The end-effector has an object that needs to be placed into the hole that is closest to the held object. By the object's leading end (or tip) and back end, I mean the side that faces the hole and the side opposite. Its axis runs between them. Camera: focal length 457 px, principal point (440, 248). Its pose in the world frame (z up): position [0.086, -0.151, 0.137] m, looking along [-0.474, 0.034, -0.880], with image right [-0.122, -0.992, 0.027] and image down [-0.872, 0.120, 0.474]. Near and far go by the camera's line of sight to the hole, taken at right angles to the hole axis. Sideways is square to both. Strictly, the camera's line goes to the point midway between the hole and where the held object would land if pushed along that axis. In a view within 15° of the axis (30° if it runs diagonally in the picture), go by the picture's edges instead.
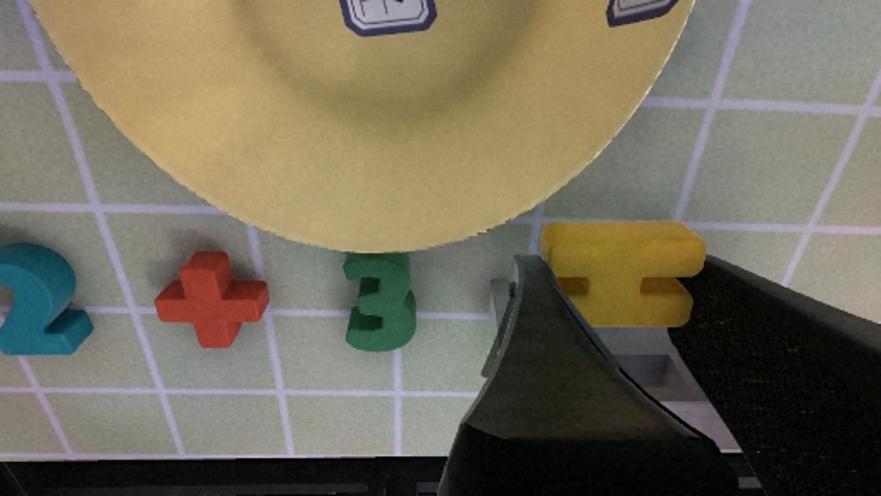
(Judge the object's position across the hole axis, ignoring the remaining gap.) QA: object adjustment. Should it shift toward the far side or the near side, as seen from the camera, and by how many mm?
Far side, 2.6 mm
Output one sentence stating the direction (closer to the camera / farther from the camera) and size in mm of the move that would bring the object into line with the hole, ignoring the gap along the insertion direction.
Move it 2.6 mm farther from the camera.
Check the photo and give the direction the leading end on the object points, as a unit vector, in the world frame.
[-0.99, 0.11, 0.05]
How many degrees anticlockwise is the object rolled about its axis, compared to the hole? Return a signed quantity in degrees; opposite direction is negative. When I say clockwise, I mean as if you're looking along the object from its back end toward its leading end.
0
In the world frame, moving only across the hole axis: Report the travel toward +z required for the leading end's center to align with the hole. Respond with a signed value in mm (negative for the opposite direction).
-0.8
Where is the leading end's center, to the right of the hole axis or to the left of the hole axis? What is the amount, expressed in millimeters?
left, 3.5 mm
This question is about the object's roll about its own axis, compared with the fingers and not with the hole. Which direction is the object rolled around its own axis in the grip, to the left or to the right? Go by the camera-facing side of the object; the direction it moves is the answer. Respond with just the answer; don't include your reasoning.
left
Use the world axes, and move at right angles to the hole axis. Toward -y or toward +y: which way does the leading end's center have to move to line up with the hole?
-y
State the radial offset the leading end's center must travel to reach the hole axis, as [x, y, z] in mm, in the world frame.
[-0.4, -4.3, -0.8]
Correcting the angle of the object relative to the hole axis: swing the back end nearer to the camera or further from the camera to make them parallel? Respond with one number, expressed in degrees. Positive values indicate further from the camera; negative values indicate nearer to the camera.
-3
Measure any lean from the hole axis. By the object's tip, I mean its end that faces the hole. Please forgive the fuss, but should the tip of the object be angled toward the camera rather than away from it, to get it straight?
No
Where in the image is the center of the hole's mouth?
(611, 370)
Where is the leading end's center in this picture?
(606, 315)
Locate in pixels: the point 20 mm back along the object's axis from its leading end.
(619, 240)
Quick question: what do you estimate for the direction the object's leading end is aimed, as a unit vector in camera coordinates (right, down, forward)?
[0.01, 0.90, 0.43]
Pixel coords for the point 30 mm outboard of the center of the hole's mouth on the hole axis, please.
(631, 272)
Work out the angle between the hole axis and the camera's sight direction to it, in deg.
49°
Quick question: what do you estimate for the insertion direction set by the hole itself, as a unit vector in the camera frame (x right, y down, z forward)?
[0.02, 0.88, 0.48]
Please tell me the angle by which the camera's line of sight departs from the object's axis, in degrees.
58°
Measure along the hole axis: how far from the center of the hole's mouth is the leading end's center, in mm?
18.6 mm
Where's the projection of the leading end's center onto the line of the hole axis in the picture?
(623, 312)
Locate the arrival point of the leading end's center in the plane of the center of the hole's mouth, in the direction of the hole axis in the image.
(595, 372)
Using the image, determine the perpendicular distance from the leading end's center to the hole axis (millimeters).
4.4 mm
